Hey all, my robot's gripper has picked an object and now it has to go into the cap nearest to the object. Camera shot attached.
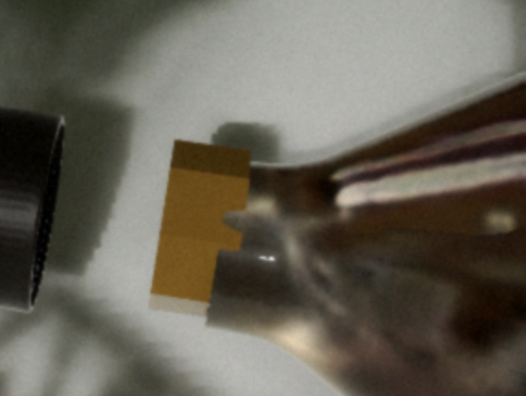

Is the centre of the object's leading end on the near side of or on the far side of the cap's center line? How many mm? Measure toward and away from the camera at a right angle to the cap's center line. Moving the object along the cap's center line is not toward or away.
Hard to tell from this view: probably between 13 mm to the near side and 1 mm to the far side. I'd look again from closer, or from another side.
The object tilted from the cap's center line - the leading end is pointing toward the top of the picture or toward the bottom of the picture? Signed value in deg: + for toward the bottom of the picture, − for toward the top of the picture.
1
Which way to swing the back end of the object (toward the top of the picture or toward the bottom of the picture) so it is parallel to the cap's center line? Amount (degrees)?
down, 1°
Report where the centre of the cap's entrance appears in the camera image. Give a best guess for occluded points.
(46, 214)
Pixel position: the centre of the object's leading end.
(159, 224)
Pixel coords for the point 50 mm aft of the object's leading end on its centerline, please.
(498, 273)
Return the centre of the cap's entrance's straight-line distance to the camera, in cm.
17.3 cm
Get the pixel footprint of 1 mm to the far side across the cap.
0.6
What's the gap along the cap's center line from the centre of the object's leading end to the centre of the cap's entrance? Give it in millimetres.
18 mm
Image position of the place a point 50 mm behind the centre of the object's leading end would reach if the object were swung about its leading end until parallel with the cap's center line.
(494, 278)
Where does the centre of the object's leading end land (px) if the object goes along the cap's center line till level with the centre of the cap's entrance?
(45, 205)
